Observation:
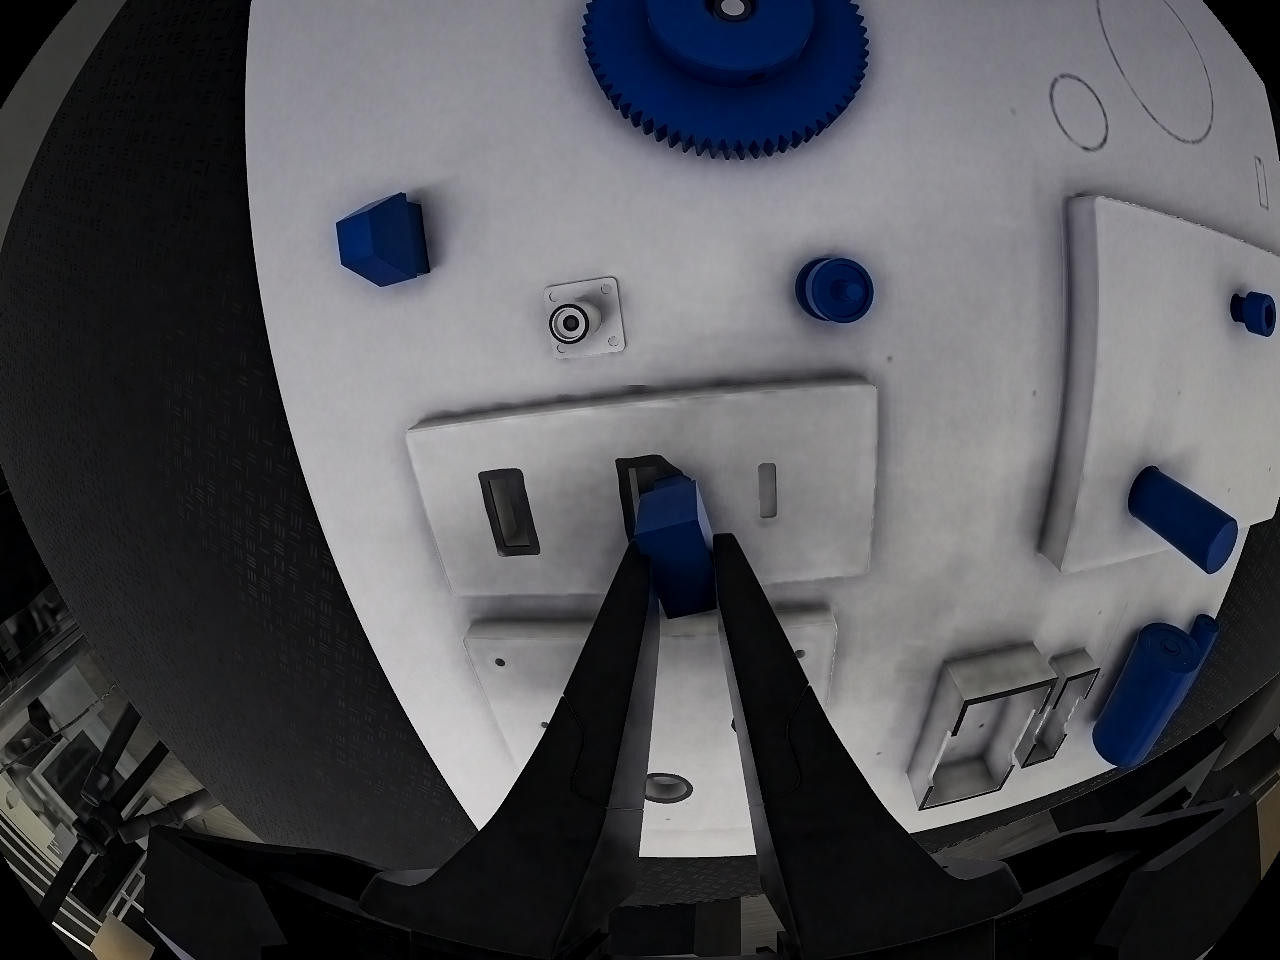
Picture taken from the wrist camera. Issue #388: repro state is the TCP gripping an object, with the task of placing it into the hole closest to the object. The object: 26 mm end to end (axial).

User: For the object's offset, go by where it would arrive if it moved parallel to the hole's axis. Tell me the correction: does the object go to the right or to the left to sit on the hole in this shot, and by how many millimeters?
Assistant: To the left, 6.9 millimeters
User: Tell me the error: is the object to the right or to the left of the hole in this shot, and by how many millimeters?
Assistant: To the right, 6.9 millimeters
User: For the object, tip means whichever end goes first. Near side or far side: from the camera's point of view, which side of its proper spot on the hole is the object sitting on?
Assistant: Near side
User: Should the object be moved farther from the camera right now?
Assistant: Yes
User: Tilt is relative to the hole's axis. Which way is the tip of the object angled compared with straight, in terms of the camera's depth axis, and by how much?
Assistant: Toward the camera, 3°
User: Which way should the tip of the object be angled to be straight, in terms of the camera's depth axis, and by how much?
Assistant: Away from the camera, 3°
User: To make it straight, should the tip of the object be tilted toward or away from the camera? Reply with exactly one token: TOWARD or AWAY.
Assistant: AWAY
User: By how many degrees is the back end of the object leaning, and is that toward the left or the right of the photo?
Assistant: 2°, toward the right.
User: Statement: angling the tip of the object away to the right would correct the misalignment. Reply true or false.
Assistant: true
